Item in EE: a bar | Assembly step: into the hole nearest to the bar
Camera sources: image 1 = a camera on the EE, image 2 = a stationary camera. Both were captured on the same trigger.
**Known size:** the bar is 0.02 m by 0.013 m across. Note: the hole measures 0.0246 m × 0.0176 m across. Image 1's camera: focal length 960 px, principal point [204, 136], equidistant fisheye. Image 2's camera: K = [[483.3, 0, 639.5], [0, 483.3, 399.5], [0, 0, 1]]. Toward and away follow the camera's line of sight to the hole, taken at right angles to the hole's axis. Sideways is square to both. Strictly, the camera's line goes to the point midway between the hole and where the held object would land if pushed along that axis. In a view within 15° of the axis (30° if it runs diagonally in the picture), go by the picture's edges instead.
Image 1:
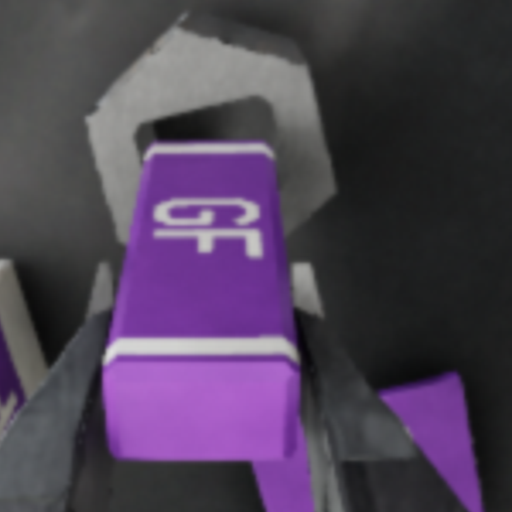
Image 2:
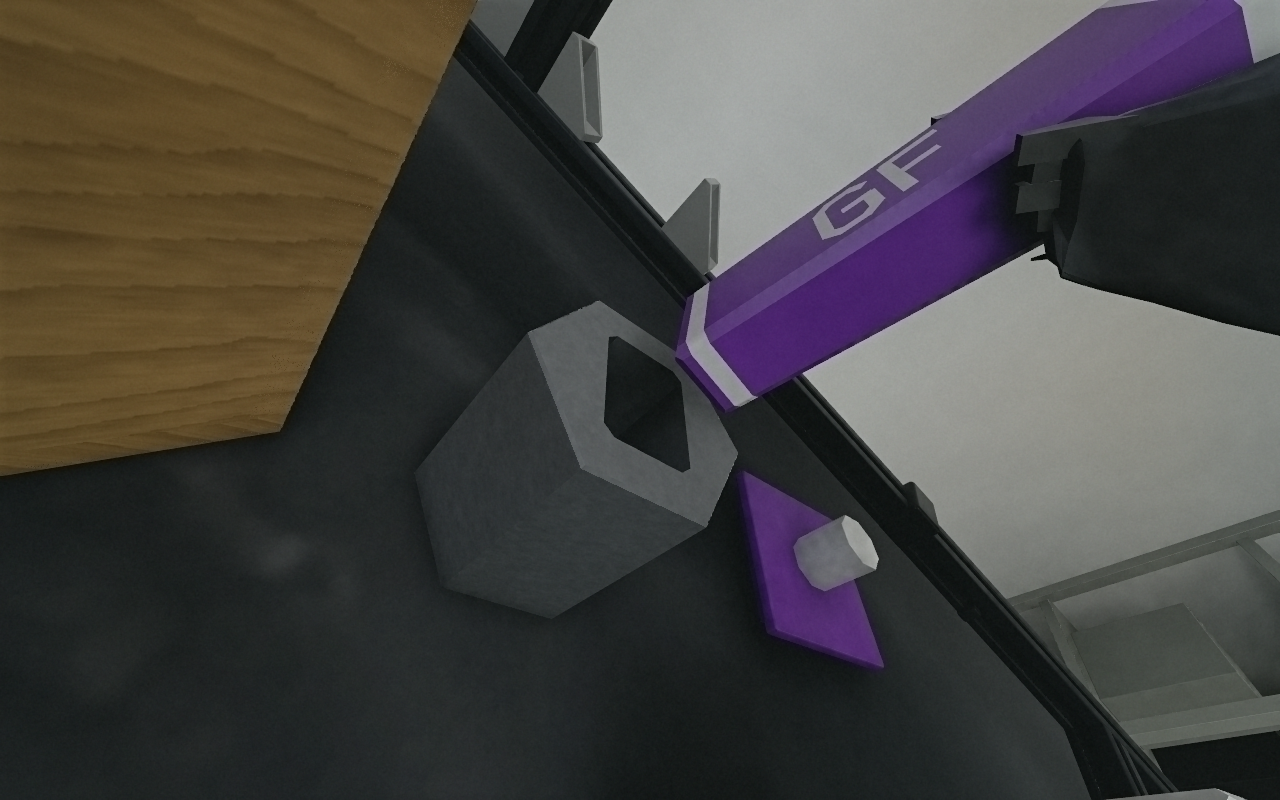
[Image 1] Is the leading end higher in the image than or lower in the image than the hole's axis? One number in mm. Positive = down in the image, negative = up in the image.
0.3
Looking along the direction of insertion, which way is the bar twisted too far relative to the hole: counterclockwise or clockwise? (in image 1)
clockwise
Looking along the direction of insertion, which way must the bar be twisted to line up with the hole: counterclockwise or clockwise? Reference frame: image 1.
counterclockwise
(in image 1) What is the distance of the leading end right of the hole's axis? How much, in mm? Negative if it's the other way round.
0.1
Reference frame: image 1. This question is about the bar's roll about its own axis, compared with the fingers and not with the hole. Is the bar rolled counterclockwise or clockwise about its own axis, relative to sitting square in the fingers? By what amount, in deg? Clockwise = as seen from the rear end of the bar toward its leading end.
clockwise, 1 degree
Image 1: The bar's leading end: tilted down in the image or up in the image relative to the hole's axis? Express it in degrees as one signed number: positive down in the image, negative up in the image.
-9
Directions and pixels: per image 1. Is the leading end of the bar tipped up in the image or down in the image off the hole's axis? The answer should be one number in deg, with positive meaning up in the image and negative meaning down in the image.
9
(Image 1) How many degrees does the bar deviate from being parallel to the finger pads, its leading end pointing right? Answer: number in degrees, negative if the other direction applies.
0
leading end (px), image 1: [210, 175]
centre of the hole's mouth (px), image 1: [211, 156]
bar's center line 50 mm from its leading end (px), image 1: [204, 347]
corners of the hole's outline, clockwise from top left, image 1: [130, 125], [268, 91], [291, 188], [156, 219]
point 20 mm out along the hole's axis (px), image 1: [208, 185]
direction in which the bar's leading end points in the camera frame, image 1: [0.02, -0.36, 0.93]
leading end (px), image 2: [700, 355]
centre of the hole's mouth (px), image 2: [647, 399]
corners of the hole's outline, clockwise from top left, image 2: [609, 330], [680, 376], [691, 477], [603, 431]
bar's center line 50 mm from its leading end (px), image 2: [1074, 122]
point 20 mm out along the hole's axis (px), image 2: [734, 324]
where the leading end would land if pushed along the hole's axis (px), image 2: [649, 400]
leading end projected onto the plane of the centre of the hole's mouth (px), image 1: [211, 158]
